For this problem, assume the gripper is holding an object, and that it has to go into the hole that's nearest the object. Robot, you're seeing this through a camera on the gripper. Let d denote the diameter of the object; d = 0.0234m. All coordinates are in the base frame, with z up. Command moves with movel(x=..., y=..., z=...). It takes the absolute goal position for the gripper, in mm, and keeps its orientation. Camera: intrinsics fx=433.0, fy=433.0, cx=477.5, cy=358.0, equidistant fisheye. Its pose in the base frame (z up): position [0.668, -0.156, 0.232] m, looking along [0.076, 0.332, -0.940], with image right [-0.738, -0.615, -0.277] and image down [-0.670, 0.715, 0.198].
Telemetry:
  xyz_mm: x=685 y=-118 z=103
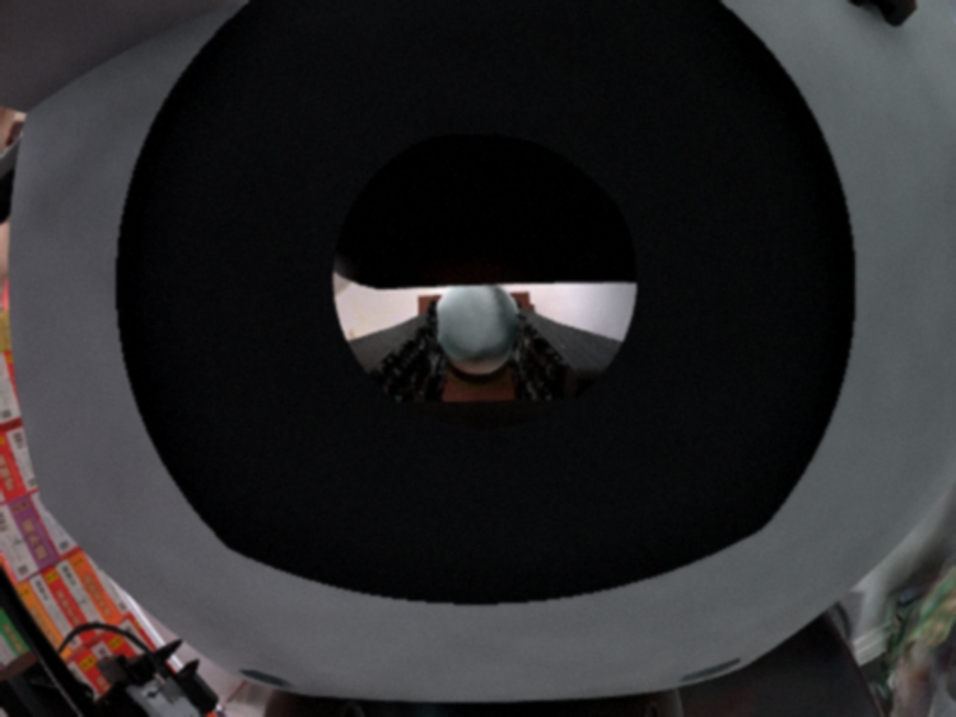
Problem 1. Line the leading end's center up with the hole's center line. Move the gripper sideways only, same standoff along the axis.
movel(x=683, y=-117, z=104)

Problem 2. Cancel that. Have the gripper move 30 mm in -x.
movel(x=655, y=-118, z=103)
